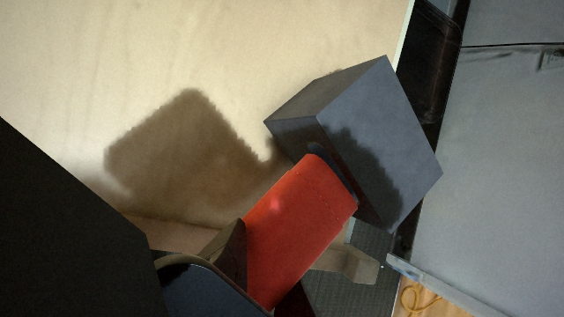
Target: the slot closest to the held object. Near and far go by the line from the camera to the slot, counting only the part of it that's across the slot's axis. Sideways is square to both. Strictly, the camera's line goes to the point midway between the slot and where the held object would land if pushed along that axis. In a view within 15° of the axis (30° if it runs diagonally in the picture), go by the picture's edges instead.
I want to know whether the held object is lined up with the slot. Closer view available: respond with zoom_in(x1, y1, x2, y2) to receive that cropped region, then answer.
zoom_in(190, 77, 430, 317)
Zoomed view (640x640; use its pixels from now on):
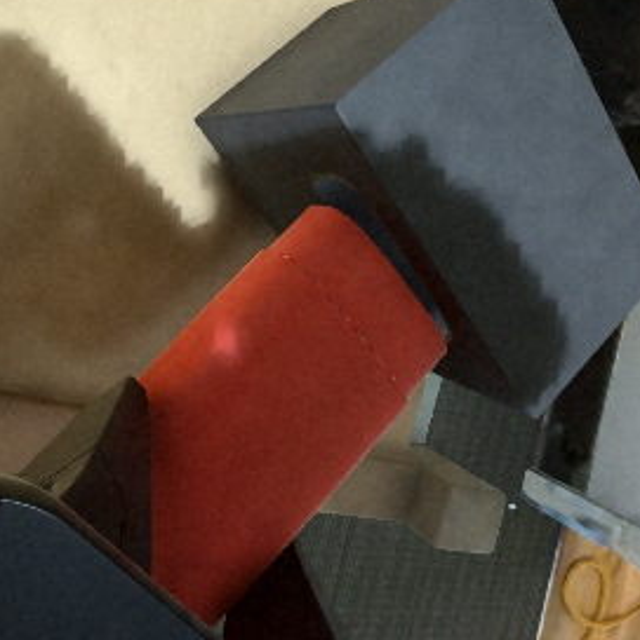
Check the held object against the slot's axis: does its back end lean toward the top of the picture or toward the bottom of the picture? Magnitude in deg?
3.0° down
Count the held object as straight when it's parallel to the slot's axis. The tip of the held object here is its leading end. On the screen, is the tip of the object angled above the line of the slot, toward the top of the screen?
Yes
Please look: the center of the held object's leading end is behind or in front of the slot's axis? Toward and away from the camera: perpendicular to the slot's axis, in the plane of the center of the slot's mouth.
In front
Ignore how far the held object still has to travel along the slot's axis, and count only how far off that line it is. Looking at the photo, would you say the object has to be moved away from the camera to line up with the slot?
Yes
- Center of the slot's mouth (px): (381, 259)
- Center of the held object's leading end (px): (380, 278)
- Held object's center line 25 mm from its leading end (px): (296, 371)
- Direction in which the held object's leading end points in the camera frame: [0.69, -0.68, 0.26]
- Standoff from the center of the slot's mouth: 5.4 mm
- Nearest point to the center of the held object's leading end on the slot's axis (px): (363, 276)
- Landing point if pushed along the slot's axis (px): (398, 261)
